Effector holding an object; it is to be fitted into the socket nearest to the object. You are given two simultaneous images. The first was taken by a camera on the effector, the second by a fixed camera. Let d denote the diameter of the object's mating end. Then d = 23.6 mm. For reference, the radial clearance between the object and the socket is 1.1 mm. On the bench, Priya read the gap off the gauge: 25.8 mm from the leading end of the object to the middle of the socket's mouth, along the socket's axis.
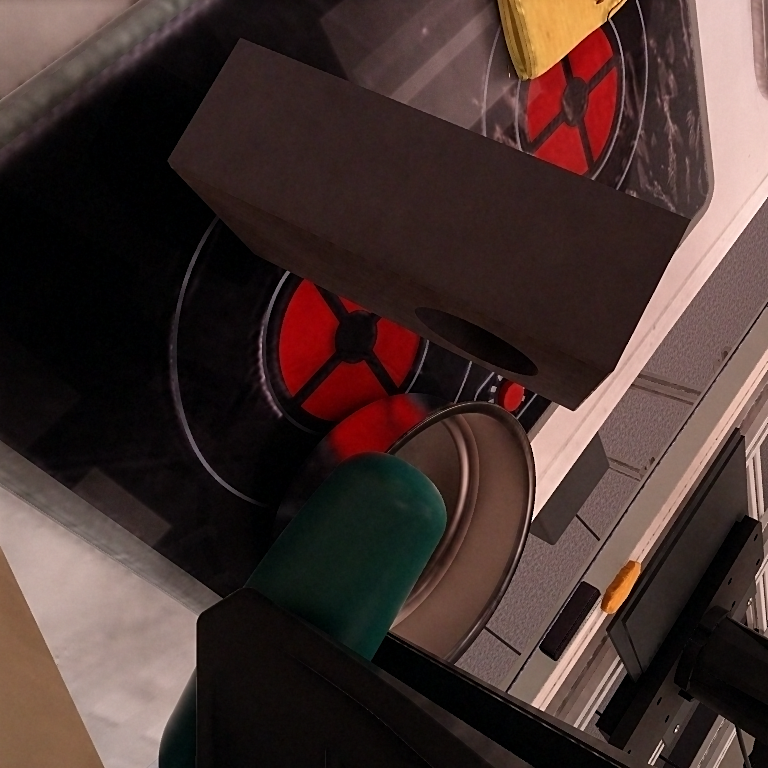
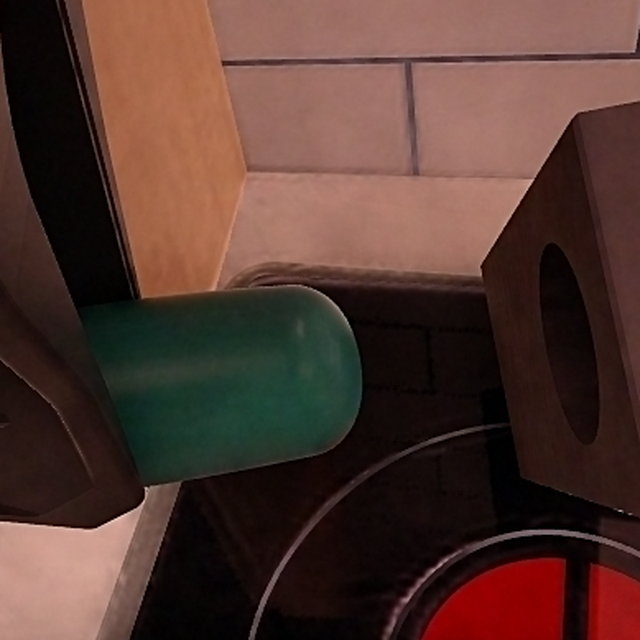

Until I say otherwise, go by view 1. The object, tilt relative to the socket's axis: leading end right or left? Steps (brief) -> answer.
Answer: Leading end at (410,464)
30 mm back along its center line: (322,608)
If it were straight, that would be at (330,613)
The difference has a component of 9.1 px left
At about 5.65 px/mm, that's 9.1 / 5.65 = 1.6 mm
Its back end leans asin(1.6 / 30) = 3° that way, so its leading end points right
=> right
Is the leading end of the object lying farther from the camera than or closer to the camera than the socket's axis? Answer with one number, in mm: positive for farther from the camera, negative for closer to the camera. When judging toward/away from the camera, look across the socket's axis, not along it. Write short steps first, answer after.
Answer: View 1: leading end at (410,464), socket at (475,342)
View 2: leading end at (359,360), socket at (566,343)
Let g be the gap along the axis, d the offset away from view 1's camera, and s the offset to the right in view 1
s ≈ 0.0 mm
In view 1 it looks 24.9 mm out along the axis: 0.98 g + 0.2 d = 24.9
In view 2 it looks -1.9 mm across the axis (down is positive): 1.0 d + 0.07 s = -1.9
Solving: g = 25.8 mm, d = -1.9 mm
=> -1.9
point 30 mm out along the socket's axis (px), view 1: (399,484)
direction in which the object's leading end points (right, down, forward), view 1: [0.52, -0.85, 0.08]
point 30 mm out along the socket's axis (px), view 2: (330,379)
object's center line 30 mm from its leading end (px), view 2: (142,393)
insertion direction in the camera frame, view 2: [0.98, -0.16, -0.14]
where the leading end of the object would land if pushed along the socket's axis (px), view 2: (564,329)
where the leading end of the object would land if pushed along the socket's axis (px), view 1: (476,340)
